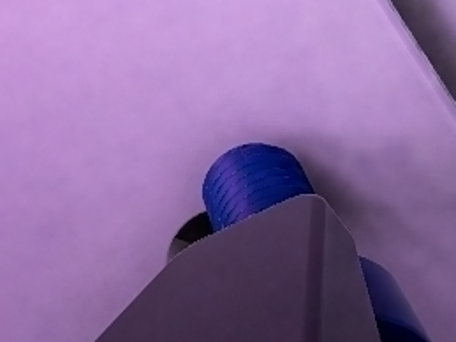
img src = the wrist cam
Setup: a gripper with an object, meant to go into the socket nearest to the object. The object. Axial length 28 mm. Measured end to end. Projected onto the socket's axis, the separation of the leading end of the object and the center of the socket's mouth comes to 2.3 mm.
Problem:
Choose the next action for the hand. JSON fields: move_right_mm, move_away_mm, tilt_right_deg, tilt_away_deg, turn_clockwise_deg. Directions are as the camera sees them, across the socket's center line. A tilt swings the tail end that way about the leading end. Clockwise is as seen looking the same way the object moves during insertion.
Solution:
{"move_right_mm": -4.3, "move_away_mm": 6.1, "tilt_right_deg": -1, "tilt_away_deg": -7, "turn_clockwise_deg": 0}
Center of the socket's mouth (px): (223, 260)
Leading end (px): (253, 186)
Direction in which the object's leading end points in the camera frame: [-0.25, -0.38, 0.89]
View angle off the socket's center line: 25.2 degrees
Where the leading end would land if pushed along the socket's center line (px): (248, 176)
